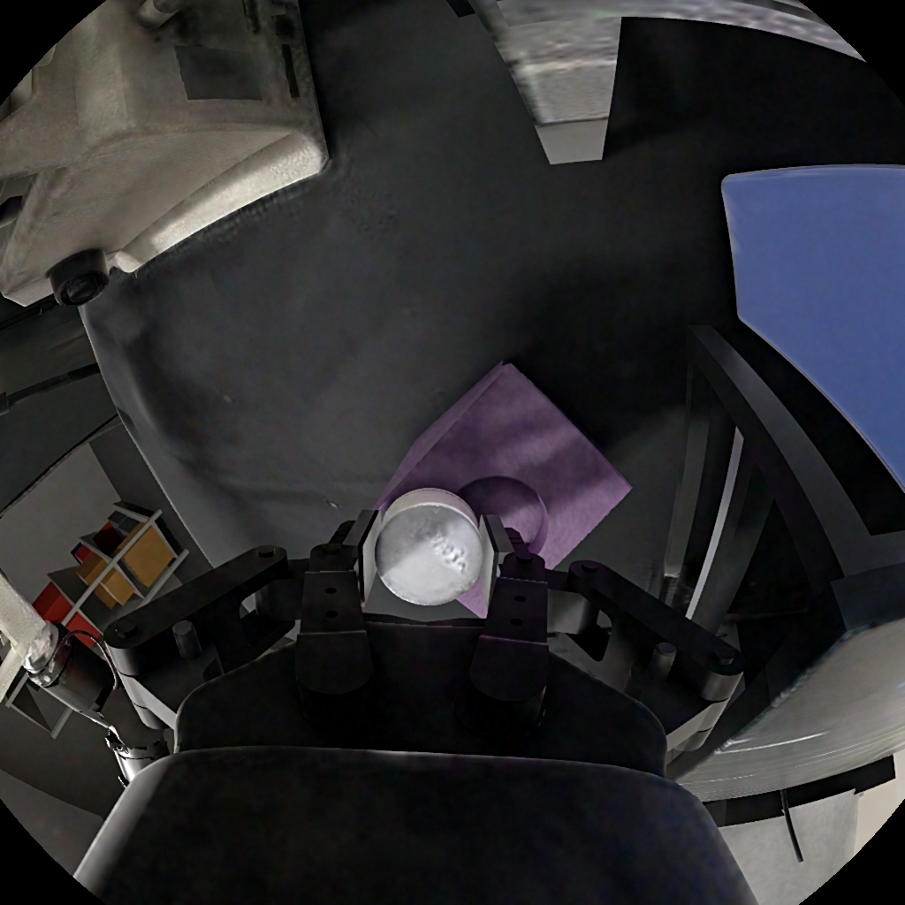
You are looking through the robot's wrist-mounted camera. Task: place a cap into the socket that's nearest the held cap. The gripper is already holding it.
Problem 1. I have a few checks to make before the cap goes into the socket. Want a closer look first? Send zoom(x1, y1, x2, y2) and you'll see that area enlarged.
zoom(260, 320, 610, 670)
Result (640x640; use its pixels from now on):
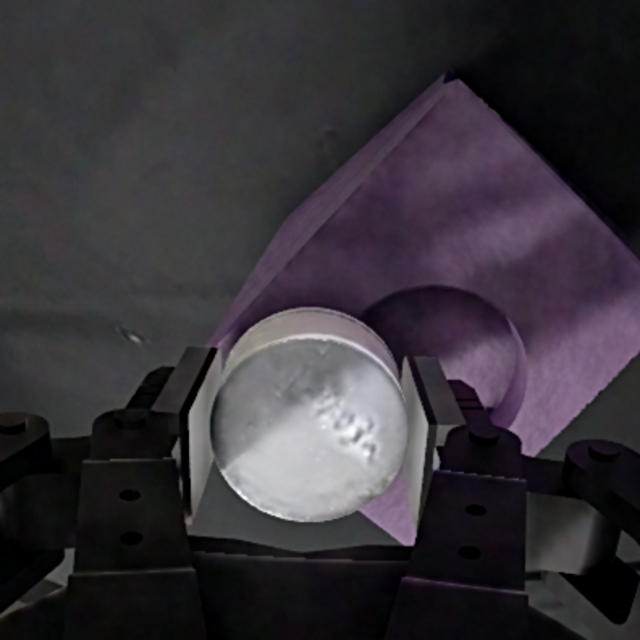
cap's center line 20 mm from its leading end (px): x=310, y=428
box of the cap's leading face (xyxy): [219, 307, 401, 478]
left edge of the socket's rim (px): x=329, y=385
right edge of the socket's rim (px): x=528, y=376
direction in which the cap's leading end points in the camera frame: [-0.05, -0.11, 0.99]
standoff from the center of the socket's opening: 3.6 mm
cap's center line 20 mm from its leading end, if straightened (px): x=303, y=434
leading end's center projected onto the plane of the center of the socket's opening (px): x=311, y=390

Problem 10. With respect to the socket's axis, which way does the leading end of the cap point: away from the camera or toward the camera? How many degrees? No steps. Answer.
away, 3°

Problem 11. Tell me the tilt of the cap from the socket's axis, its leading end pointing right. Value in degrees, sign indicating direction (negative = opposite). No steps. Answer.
-4

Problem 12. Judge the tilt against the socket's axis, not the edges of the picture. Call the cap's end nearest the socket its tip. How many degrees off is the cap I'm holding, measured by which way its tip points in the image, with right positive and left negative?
-4°

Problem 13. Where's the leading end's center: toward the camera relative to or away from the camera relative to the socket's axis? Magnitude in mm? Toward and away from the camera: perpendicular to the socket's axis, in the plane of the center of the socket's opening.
away, 1.0 mm

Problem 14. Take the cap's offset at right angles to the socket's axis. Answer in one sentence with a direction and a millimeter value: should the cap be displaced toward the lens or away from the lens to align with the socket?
It should be displaced 1.0 mm toward the lens.
